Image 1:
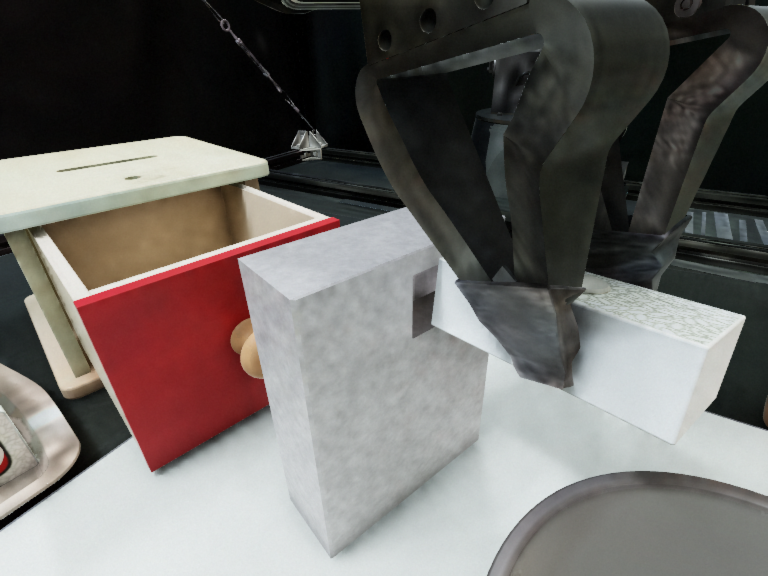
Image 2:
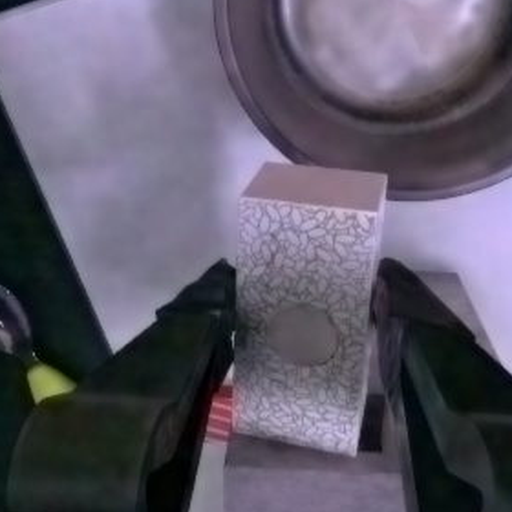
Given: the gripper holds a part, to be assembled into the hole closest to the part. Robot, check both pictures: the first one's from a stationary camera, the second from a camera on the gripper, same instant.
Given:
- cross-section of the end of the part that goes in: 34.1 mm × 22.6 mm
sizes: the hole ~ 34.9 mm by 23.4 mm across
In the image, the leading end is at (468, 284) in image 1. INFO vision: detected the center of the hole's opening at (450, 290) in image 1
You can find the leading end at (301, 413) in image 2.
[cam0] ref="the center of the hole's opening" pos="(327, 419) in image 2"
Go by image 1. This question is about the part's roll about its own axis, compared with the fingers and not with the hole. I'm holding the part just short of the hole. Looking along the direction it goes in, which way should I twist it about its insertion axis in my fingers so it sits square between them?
Counterclockwise

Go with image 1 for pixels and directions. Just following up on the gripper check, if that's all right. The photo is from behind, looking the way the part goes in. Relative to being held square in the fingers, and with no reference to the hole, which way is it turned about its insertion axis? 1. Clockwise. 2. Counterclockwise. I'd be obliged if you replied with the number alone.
1

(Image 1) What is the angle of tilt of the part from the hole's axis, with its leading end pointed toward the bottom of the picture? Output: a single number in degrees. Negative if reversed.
4

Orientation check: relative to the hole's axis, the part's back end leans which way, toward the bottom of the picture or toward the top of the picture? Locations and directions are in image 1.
Up

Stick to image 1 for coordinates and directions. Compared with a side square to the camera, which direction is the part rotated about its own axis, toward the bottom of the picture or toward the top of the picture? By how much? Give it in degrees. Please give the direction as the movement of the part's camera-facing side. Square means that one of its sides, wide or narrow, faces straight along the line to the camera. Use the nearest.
Down, 20 degrees

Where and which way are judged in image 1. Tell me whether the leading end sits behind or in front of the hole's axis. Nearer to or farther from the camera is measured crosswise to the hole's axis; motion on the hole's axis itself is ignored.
Behind

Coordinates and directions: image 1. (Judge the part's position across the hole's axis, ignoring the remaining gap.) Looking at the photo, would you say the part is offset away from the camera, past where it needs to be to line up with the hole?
Yes

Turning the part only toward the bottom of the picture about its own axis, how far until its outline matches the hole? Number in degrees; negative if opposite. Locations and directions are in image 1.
12

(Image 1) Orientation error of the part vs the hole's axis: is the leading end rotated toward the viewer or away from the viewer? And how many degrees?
Away, 3 degrees

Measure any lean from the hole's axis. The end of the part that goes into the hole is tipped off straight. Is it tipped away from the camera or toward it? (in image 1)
away
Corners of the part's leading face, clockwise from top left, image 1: (438, 257), (503, 248), (493, 307), (430, 324)
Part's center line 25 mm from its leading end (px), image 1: (533, 308)
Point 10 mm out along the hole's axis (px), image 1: (474, 301)
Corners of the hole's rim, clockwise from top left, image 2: (267, 389), (385, 394), (395, 453), (262, 447)
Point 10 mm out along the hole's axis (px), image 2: (329, 388)
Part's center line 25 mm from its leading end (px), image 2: (303, 340)
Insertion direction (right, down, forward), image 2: [-0.02, 0.96, 0.29]
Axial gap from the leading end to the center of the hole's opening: 0.13 cm
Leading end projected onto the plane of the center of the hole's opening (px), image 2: (300, 417)
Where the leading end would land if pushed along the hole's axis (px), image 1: (465, 283)

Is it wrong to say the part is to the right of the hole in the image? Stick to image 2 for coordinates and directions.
Yes
